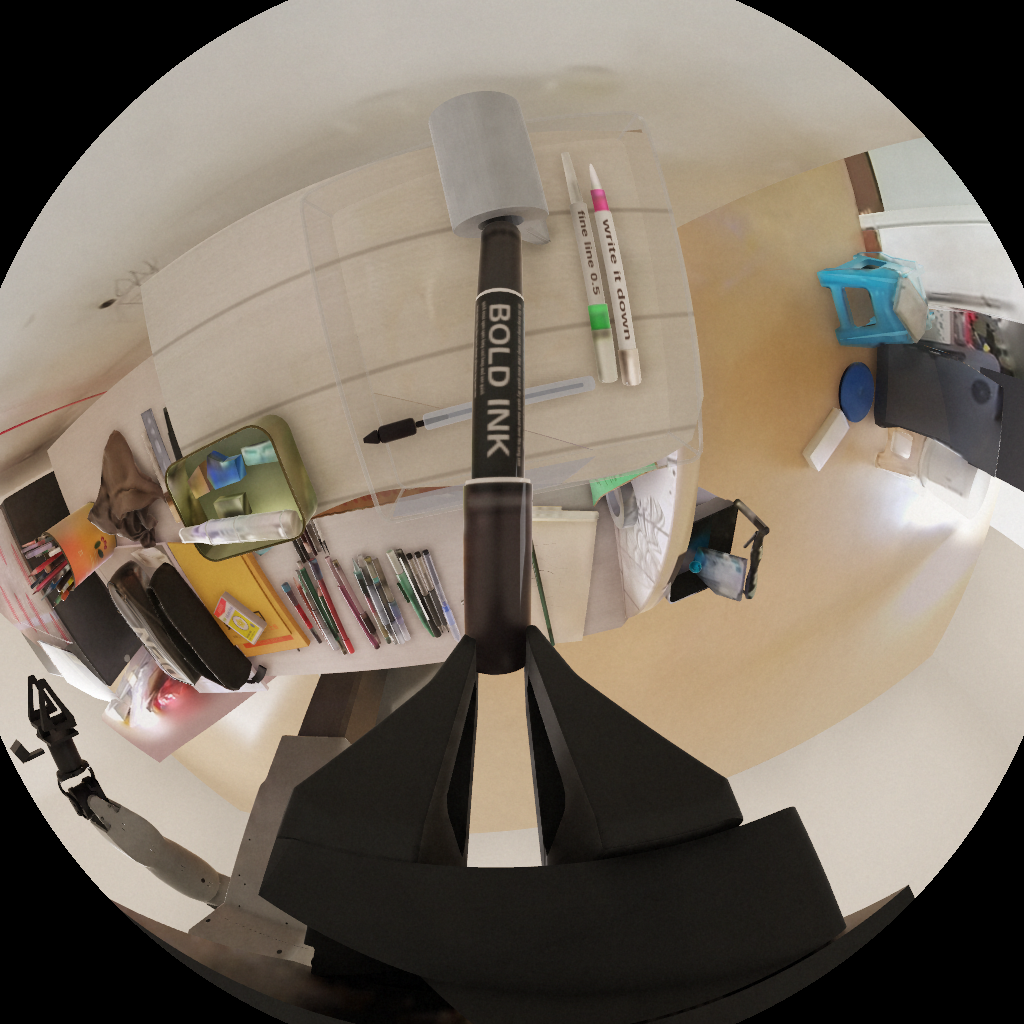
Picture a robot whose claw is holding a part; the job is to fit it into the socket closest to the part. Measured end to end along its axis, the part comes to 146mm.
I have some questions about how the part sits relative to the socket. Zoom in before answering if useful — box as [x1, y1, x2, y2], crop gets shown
[380, 130, 590, 340]
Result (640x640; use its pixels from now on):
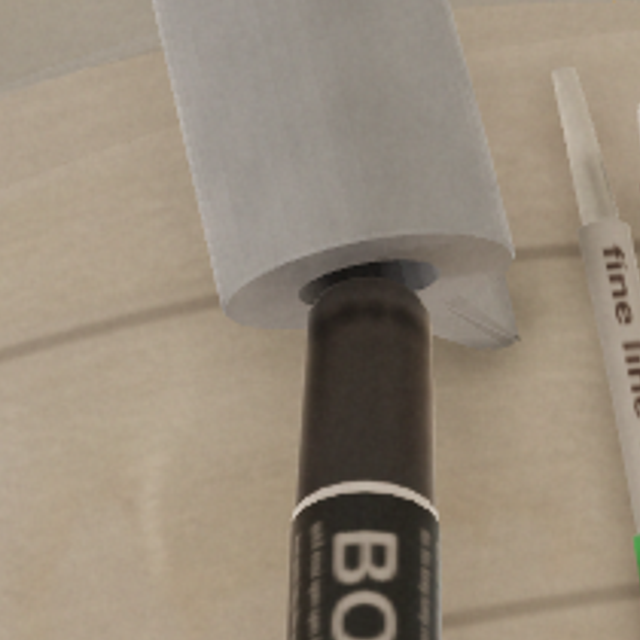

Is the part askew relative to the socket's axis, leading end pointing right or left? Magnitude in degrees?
Right, 9°

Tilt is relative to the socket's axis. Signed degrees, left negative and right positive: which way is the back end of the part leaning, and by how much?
-9°

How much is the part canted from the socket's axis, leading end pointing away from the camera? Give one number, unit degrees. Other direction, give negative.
27

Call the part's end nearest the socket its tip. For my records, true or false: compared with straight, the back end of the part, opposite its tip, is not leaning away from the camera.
True

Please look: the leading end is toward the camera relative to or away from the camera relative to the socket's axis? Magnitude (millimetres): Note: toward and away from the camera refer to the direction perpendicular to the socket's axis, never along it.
Toward, 6 mm

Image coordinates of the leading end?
(371, 305)

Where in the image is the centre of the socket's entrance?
(369, 284)

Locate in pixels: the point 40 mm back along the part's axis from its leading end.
(367, 581)

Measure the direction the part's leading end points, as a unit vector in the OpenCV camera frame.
[0.00, -1.00, 0.02]

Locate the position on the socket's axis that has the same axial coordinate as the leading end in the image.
(376, 316)

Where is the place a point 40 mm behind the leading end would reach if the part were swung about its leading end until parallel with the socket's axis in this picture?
(439, 616)

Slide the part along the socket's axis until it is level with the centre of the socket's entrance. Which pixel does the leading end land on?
(364, 272)
